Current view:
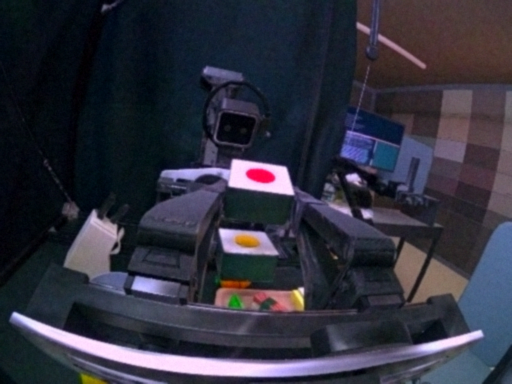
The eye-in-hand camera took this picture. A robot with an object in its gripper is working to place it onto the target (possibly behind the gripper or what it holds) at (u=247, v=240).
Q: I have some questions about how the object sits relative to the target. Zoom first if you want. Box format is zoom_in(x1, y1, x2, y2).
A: zoom_in(210, 130, 360, 280)
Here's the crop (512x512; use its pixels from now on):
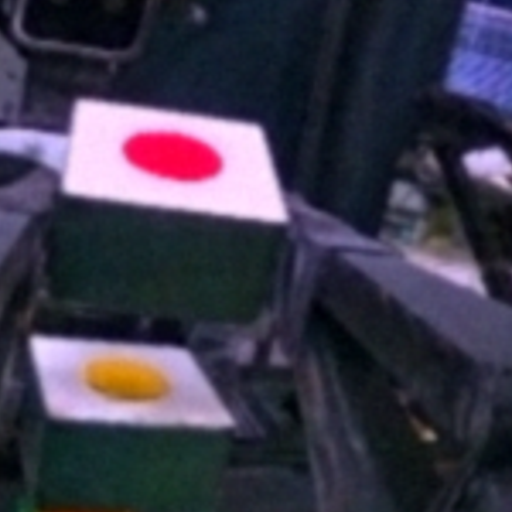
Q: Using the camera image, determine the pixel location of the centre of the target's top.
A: (126,377)
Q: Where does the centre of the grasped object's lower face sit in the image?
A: (153,256)
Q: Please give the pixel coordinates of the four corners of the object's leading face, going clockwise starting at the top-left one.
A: (62,193), (239,216), (260,330), (45,304)
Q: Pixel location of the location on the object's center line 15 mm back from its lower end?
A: (166,187)
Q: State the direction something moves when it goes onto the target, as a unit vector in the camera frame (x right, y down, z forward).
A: [-0.19, 0.96, 0.22]
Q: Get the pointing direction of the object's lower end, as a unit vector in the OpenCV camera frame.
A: [-0.16, 0.85, 0.50]
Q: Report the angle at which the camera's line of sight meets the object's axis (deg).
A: 57
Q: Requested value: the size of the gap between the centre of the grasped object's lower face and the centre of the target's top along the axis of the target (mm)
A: 27
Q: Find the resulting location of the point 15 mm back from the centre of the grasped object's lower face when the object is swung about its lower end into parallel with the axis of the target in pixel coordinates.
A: (168,179)
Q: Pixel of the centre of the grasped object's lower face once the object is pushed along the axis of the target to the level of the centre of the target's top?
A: (127,384)
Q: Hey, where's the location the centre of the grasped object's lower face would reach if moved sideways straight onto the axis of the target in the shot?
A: (151,250)
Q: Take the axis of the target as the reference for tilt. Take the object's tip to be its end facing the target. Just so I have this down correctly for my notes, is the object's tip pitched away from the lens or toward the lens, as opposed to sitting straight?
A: Away
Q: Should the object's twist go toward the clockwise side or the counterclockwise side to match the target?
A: counterclockwise
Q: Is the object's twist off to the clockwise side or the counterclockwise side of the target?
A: clockwise
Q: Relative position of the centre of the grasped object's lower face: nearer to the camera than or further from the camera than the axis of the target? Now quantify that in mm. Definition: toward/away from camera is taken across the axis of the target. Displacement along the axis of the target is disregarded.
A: 4 mm nearer
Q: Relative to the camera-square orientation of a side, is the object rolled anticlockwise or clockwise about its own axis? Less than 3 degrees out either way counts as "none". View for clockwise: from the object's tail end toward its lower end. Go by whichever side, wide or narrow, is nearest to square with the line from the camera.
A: anticlockwise
